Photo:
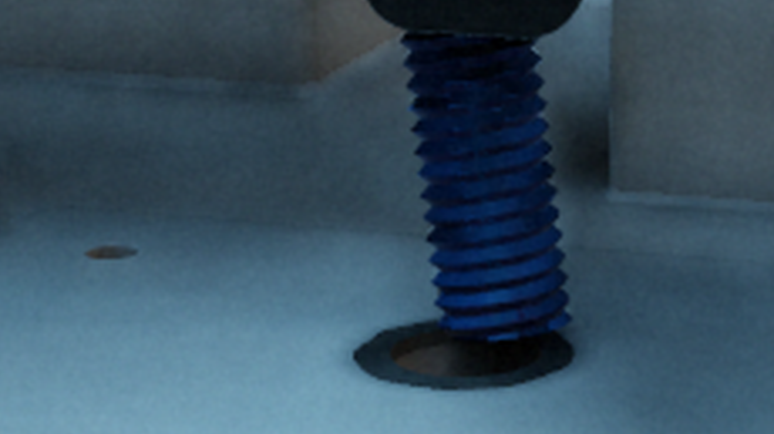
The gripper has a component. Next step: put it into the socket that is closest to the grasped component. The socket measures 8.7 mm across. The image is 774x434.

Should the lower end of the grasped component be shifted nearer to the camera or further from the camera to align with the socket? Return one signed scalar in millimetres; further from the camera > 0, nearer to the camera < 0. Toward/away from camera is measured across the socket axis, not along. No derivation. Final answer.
-2

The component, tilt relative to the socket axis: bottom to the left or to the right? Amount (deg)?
Right, 6°

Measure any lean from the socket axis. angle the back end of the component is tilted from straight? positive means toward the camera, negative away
-6°

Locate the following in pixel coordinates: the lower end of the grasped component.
[505, 326]

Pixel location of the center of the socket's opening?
[465, 352]

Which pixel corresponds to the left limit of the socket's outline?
[389, 353]

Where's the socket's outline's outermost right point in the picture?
[541, 351]

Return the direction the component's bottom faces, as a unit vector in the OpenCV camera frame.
[0.11, 0.95, 0.30]

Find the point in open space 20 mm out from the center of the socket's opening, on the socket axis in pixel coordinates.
[459, 6]

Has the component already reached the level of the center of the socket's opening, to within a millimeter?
Yes

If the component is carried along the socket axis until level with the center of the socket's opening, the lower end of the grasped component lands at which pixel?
[505, 339]

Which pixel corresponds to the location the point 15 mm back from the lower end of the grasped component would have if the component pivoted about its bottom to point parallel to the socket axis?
[502, 73]
